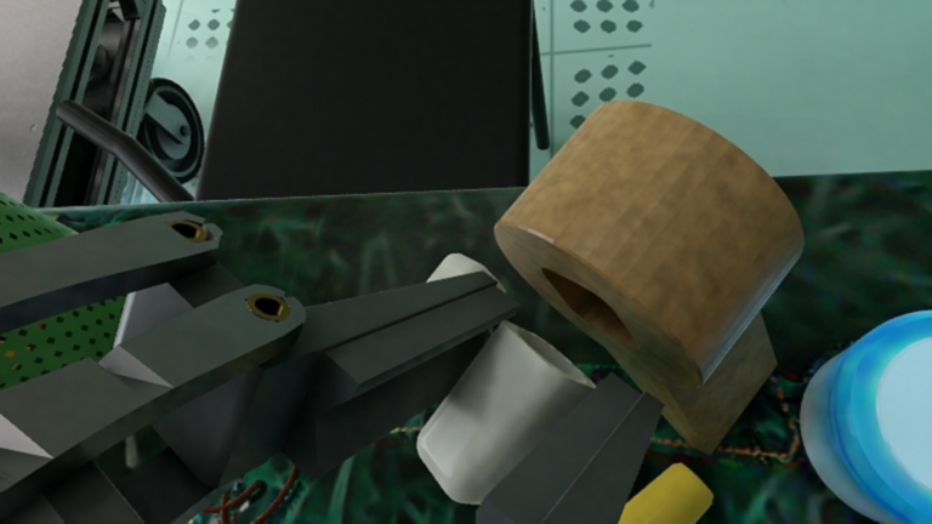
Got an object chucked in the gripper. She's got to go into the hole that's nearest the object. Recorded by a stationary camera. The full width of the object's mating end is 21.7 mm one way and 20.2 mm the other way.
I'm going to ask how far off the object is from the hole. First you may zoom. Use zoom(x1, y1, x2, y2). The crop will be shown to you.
zoom(370, 204, 690, 524)
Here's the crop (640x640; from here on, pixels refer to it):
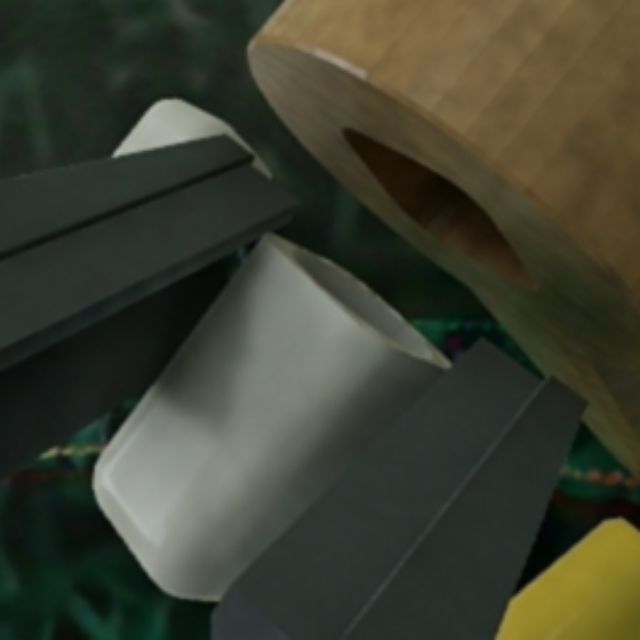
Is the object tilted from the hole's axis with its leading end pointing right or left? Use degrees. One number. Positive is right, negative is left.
-3
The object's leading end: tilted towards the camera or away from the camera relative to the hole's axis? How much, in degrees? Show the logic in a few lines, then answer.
If it were straight, the object would be seen about 83° from end-on
It's seen about 98° from end-on
Its rear end leans 98 - 83 = 15° away from the camera, so its leading end points towards the camera
Answer: 15° towards
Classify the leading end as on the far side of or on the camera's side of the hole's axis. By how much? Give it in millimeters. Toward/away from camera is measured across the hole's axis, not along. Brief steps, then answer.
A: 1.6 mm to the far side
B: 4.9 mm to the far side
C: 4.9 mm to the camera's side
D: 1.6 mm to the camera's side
Leading end at (361, 299), hole at (438, 208)
Gap along the axis ≈ 14.0 mm
Pushed straight in, it lands at (442, 199)
Its miss has a component of 9.8 px towards the camera
Scale that way ≈ 1.99 px/mm
Offset = 9.8 / 1.99 = 4.9 mm
Answer: C
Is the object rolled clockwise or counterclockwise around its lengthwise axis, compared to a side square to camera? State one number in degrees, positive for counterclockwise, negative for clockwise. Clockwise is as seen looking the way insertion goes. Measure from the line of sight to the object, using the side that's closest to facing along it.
31
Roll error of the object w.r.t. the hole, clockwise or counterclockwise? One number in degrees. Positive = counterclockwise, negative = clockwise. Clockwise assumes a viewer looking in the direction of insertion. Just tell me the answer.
-7
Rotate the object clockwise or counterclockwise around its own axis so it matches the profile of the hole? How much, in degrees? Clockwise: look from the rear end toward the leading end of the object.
7° counterclockwise
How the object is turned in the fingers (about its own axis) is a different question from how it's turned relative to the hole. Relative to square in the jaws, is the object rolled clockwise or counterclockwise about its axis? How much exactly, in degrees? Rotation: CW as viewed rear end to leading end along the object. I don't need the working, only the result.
22° counterclockwise
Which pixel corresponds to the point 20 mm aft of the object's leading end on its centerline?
(252, 447)
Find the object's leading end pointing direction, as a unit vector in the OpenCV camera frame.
[0.58, -0.81, -0.10]
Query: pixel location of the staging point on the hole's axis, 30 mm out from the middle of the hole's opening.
(267, 419)
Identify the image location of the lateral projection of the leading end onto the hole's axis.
(359, 305)
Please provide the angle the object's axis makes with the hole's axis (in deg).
15
